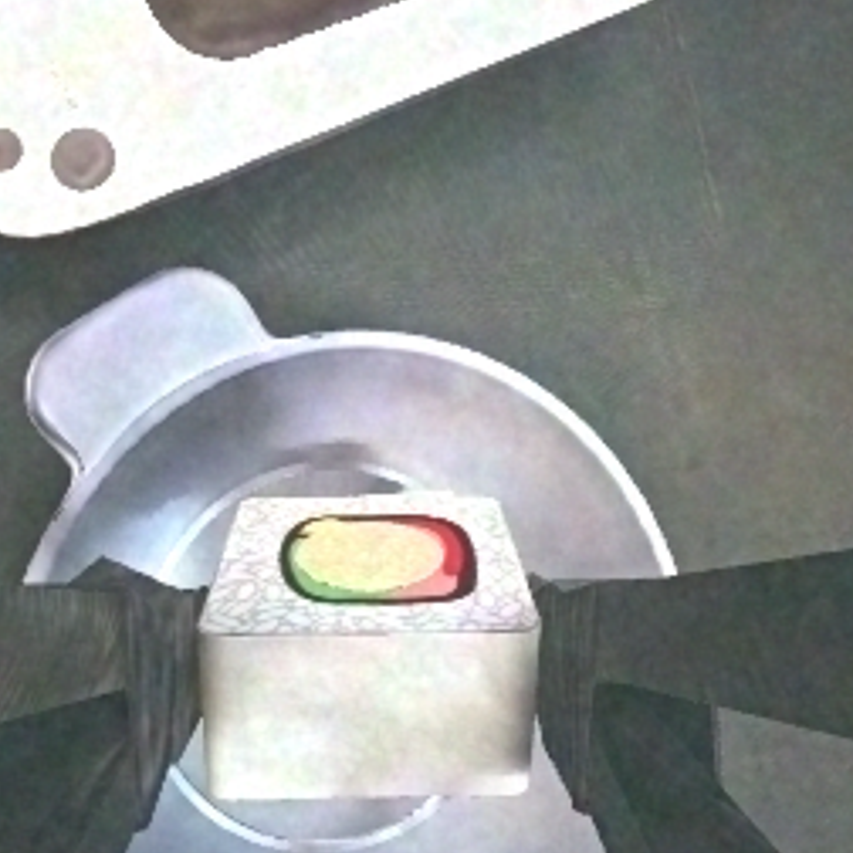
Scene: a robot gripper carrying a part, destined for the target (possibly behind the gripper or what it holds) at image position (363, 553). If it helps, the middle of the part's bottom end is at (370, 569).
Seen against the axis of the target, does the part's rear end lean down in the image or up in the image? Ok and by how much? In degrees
26° down
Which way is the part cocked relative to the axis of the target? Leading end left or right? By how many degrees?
11° right
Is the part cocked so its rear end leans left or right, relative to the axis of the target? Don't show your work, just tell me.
Left
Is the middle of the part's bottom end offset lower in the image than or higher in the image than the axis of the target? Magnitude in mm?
2.3 mm lower
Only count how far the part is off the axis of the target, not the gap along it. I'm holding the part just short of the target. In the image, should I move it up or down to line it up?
up
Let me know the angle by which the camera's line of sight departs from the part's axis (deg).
28
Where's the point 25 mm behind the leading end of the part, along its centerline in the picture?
(371, 652)
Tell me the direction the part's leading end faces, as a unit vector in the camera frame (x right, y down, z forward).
[-0.03, -0.28, 0.96]
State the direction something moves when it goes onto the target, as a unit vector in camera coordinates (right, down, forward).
[-0.25, 0.16, 0.96]
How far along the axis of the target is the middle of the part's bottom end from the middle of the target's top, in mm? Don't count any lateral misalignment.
Unclear when looking along the axis: probably 0 to 14 mm. A side view would settle it.
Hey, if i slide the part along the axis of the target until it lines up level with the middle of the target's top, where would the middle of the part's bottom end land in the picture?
(356, 566)
